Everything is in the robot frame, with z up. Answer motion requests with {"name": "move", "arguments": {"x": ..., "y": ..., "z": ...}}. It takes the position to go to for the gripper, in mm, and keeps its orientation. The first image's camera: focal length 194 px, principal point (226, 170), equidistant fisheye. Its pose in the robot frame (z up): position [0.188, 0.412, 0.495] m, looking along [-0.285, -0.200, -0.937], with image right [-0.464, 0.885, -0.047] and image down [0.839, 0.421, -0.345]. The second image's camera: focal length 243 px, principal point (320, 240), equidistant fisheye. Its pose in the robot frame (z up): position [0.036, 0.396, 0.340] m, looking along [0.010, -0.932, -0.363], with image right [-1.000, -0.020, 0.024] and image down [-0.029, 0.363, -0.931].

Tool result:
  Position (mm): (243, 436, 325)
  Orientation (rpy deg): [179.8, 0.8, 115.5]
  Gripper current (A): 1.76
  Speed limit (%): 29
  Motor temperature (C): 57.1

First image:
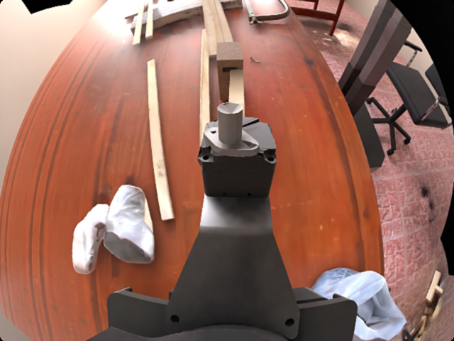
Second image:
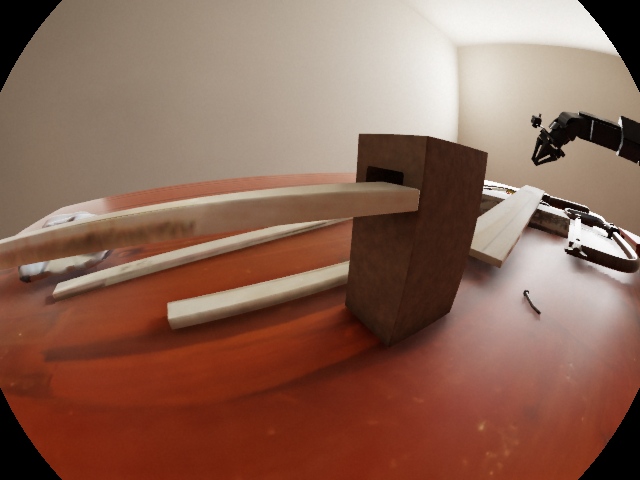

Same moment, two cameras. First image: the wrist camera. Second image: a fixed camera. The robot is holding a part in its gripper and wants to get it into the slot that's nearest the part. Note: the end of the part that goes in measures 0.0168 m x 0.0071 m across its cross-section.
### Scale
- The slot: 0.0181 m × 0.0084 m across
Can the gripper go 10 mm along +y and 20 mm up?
{"name": "move", "arguments": {"x": 243, "y": 446, "z": 345}}
